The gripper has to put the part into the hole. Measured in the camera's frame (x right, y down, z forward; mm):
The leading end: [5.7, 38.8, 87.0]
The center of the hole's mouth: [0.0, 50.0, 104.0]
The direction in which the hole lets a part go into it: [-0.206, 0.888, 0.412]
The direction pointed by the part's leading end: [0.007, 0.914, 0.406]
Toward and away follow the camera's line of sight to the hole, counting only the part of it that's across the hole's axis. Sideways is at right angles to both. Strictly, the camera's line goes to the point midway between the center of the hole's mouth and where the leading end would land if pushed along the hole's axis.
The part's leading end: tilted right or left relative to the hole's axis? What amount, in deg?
Right, 12°
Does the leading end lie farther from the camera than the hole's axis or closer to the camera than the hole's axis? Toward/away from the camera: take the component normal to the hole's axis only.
Closer
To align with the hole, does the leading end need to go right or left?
Left
